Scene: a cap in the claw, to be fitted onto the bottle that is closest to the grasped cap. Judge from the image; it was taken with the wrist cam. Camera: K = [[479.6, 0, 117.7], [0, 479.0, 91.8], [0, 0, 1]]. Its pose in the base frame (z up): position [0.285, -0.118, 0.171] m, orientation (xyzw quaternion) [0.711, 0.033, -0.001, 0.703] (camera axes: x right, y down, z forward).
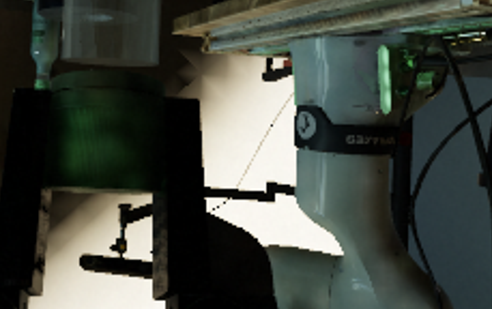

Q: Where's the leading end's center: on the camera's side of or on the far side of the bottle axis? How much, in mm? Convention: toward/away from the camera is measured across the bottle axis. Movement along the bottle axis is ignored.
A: Hard to tell from this view: somewhere between 6.0 mm to the camera's side and 21.0 mm to the far side. I'd look again from closer, or from another side.
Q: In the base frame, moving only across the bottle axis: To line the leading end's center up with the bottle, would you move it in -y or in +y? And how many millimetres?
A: Hard to tell from this view: somewhere between 5.0 mm -y and 20.0 mm +y. A closer look or another angle would help.
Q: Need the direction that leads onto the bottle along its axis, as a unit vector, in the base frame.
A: [0.00, 0.00, -1.00]
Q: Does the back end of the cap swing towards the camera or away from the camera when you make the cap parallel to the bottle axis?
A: away
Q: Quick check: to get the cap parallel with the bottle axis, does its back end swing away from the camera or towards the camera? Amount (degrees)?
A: away, 13.8°
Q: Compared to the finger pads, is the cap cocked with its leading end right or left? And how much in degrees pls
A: right, 0.5°
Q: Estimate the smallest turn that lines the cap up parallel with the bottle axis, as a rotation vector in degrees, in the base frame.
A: [14, 0, 0]
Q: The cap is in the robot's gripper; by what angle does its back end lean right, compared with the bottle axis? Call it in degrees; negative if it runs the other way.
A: -0.1
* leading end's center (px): (108,85)
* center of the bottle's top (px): (110,62)
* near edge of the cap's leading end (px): (109,68)
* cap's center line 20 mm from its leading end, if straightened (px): (103,177)
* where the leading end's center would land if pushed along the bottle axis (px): (109,62)
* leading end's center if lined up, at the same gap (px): (109,85)
